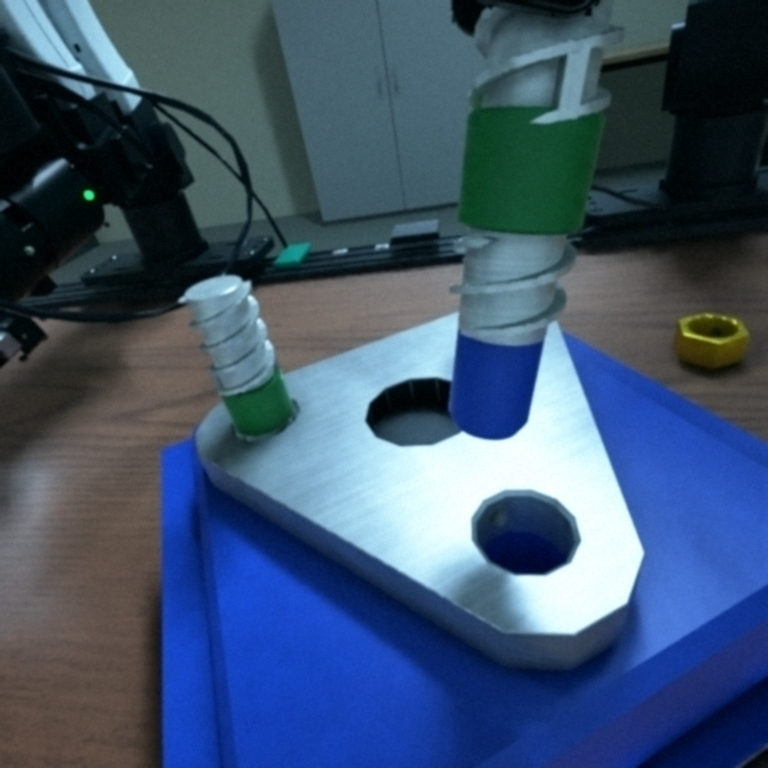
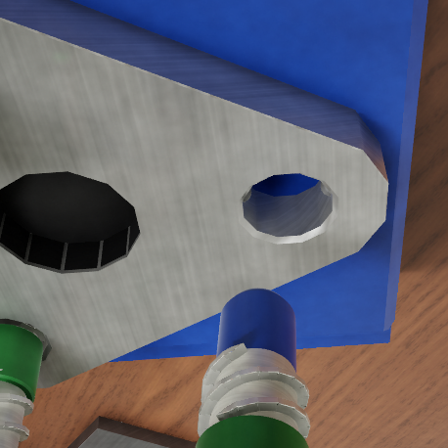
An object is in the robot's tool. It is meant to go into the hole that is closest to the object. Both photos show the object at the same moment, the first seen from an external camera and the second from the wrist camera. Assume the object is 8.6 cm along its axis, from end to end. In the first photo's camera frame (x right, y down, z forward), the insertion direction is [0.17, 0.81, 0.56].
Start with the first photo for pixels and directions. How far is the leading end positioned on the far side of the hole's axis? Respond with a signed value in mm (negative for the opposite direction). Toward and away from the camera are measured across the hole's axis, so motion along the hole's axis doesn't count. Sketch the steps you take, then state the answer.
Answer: The first photo: leading end at (486, 424), hole at (523, 528)
The second photo: leading end at (258, 311), hole at (288, 209)
Let g be the gap along the axis, d the offset away from the first photo's camera, and s the offset to the right in the first photo
s ≈ -7.1 mm
In the first photo it looks 19.7 mm out along the axis: 0.61 g + 0.79 d + 0.04 s = 19.7
In the second photo it looks 20.9 mm out along the axis: 0.72 g - 0.4 d - 0.56 s = 20.9
Solving: g = 26.3 mm, d = 5.0 mm
Answer: 5.0
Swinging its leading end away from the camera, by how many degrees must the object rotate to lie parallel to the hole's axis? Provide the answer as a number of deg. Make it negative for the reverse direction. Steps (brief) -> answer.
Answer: If it were straight, the object would be seen about 49° from end-on
It's seen about 60° from end-on
Its tail end leans 60 - 49 = 11° farther from the camera, so its leading end points closer to the camera
Answer: 11
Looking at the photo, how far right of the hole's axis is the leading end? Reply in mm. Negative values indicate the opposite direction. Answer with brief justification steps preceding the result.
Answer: Leading end at (486, 424), hole at (523, 528)
Gap along the axis ≈ 26.2 mm
Pushed straight in, it lands at (491, 509)
Its miss has a component of 32.2 px left
Scale that way ≈ 4.52 px/mm
Offset = 32.2 / 4.52 = 7.1 mm
Answer: -7.1
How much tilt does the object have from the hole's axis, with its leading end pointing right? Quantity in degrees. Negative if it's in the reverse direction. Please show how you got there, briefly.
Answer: Leading end at (486, 424)
50 mm back along its center line: (529, 149)
If it were straight, that would be at (471, 158)
The difference has a component of 59.1 px right
At about 6.98 px/mm, that's 59.1 / 6.98 = 8.5 mm
Its tail end leans asin(8.5 / 50) = 10° that way, so its leading end points left
Answer: -10
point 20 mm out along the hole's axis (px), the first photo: (524, 464)
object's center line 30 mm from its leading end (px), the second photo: (254, 416)
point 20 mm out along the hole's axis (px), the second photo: (294, 276)
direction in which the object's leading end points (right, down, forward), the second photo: [0.02, -0.54, 0.84]
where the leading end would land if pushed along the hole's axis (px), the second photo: (253, 221)
